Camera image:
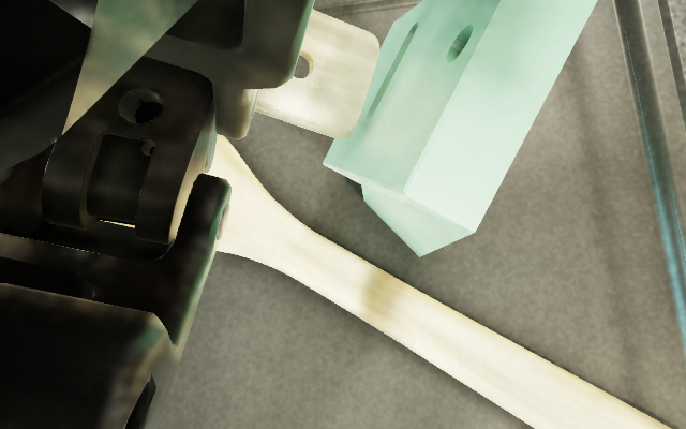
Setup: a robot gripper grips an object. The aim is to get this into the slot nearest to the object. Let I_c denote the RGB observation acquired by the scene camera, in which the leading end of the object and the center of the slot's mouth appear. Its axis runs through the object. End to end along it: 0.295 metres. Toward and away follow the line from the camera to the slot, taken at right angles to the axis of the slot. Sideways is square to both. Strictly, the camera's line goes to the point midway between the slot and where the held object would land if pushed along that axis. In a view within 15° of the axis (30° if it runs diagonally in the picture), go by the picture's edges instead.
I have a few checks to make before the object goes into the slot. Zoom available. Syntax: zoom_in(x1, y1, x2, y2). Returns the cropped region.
zoom_in(230, 0, 510, 280)
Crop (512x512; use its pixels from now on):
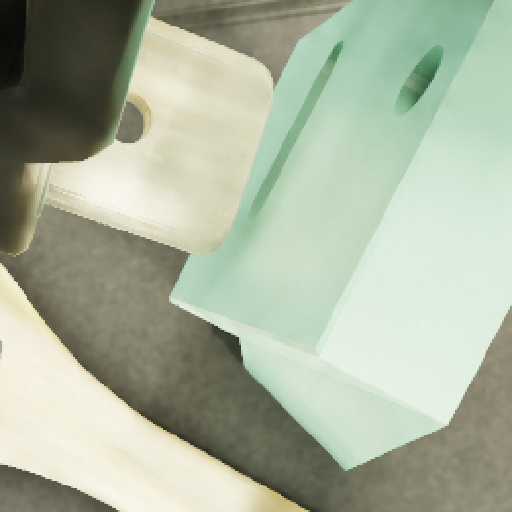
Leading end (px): x=247, y=166
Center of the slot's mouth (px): x=294, y=132
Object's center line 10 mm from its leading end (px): x=179, y=141
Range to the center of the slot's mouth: 12.7 cm
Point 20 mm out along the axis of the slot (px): x=166, y=56
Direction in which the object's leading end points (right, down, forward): [0.91, 0.26, 0.32]
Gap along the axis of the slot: 4 mm
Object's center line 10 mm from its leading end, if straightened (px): x=183, y=129
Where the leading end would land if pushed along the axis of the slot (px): x=271, y=180
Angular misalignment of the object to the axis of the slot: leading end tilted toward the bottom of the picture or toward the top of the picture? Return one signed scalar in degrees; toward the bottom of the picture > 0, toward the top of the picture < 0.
-8.4
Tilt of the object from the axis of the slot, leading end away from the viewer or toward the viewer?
Away
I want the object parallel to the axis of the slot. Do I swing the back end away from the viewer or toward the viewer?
Away
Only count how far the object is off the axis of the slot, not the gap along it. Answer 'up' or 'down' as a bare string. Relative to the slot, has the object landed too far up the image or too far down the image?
down
